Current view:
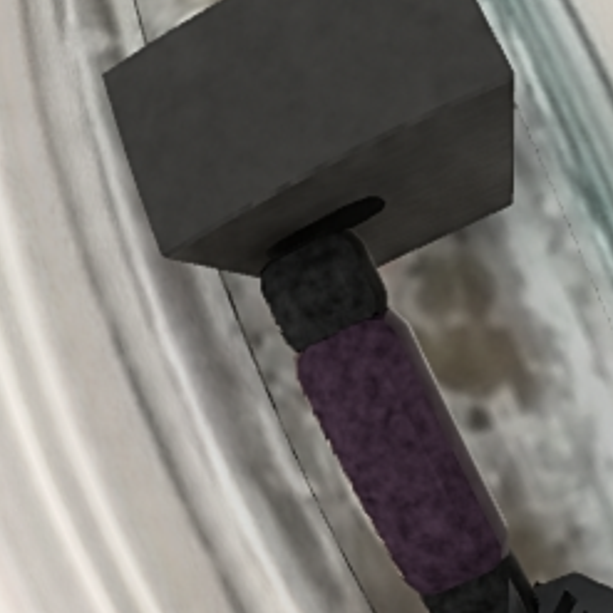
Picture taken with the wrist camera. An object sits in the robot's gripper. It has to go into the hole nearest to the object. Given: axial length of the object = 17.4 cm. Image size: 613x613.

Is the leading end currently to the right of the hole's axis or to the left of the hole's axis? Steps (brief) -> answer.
Leading end at [302, 243], hole at [326, 229]
Gap along the axis ≈ 0.9 mm
Pushed straight in, it lands at [300, 238]
Its miss has a component of 27.6 px to the left
Scale that way ≈ 6.22 px/mm
Offset = 27.6 / 6.22 = 4.4 mm
Answer: left

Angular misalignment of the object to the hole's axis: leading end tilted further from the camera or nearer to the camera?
nearer

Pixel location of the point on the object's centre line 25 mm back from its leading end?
[367, 384]

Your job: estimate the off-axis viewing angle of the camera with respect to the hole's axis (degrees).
75
